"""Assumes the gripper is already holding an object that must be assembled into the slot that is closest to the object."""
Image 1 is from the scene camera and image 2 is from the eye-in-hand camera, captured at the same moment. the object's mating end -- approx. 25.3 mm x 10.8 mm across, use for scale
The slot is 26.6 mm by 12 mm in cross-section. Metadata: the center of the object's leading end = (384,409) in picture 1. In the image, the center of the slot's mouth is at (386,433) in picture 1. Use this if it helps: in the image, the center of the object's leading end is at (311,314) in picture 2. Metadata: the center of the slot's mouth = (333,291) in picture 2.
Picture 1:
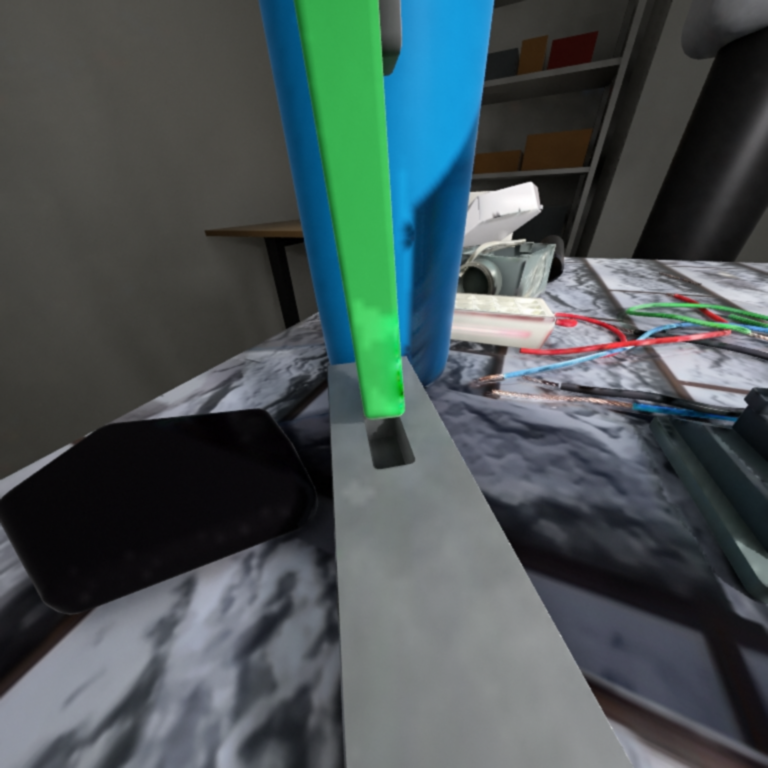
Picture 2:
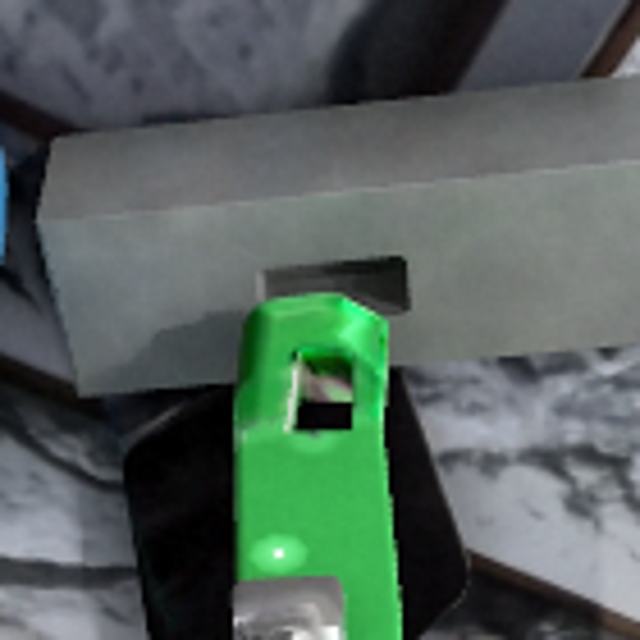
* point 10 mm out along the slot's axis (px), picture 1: (385,408)
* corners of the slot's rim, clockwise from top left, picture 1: (362,410), (395,405), (416,462), (374,470)
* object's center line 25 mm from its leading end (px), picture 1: (375,334)
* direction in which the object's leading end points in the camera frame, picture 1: [0.09, 0.82, 0.56]
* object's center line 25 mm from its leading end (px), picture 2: (312,407)
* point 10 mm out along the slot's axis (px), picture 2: (333,323)
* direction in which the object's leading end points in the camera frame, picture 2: [0.01, -0.75, 0.67]
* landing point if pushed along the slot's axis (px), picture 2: (311,292)
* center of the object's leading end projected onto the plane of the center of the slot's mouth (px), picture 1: (384,425)

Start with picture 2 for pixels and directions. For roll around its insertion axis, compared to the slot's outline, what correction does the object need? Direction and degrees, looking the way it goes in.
Counterclockwise 6°

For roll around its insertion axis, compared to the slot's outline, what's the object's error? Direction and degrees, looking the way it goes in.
Clockwise 6°

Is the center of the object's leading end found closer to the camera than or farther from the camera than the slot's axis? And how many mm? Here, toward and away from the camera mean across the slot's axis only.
0.1 mm farther

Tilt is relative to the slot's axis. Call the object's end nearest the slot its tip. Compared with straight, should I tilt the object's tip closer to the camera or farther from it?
Farther from the camera.

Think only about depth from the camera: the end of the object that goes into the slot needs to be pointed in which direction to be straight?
Away from the camera

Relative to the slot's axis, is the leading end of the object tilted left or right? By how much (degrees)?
0°

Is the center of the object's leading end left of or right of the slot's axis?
left
